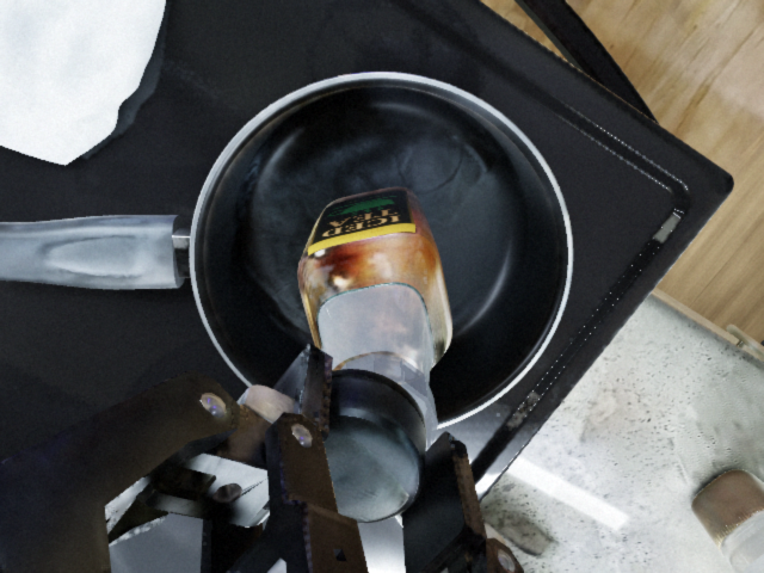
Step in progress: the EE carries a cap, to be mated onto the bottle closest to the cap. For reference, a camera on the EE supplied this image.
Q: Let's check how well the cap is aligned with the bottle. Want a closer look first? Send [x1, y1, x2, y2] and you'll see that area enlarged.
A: [200, 263, 510, 573]
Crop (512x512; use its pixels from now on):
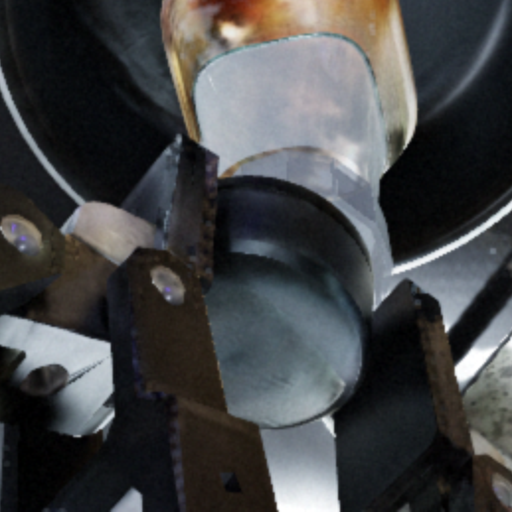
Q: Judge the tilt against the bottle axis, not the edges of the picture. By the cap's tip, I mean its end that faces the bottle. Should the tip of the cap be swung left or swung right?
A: It should be swung left.
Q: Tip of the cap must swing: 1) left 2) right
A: 1
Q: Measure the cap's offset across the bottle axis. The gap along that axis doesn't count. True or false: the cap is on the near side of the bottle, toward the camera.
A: True
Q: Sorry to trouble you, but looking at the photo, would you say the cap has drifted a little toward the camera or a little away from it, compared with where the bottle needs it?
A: toward
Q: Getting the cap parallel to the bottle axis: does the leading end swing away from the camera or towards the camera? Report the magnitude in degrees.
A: Away, 6°
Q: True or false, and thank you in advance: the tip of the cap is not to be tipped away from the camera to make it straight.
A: False
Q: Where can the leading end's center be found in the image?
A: (264, 267)
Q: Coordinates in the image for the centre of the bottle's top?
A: (296, 274)
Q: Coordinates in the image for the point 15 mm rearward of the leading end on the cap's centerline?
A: (253, 328)
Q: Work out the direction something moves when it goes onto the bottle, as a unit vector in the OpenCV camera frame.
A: [-0.01, -0.35, 0.94]
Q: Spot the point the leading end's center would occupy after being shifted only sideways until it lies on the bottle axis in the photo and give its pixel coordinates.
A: (296, 290)
